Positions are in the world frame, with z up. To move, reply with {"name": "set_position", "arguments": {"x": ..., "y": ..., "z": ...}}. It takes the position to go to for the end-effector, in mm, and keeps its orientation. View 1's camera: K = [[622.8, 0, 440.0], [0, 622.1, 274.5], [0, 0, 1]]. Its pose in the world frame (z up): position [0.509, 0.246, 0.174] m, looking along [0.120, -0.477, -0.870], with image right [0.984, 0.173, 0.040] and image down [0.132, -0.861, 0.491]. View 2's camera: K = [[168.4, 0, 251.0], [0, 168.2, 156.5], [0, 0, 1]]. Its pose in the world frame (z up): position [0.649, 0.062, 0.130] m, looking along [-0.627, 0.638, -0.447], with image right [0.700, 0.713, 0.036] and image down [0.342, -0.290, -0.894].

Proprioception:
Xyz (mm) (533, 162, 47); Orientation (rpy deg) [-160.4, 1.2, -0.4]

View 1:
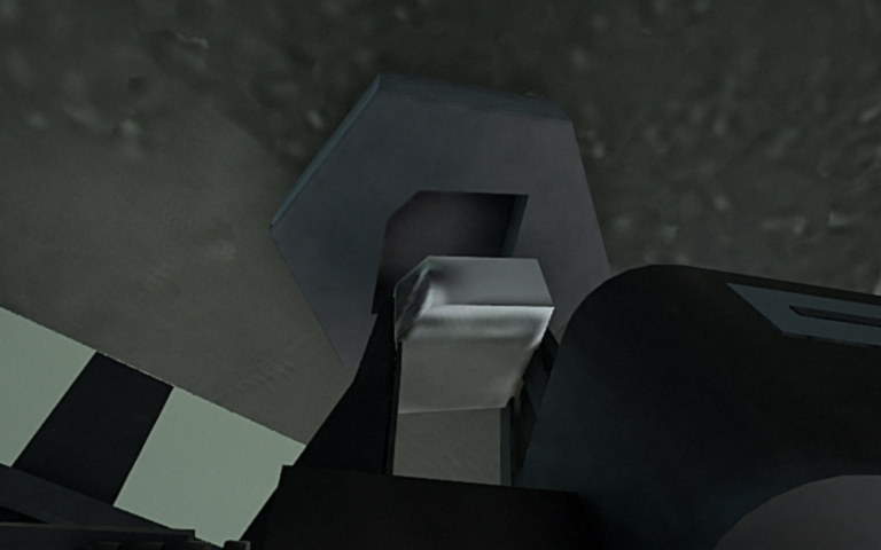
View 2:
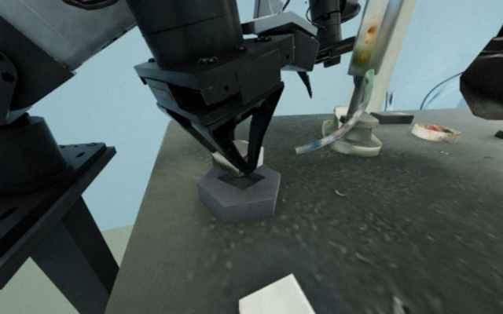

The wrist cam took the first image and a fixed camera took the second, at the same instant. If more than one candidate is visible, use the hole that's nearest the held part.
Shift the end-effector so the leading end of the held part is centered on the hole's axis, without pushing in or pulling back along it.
{"name": "set_position", "arguments": {"x": 531, "y": 169, "z": 47}}
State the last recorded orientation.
[-160.4, 1.2, -0.4]
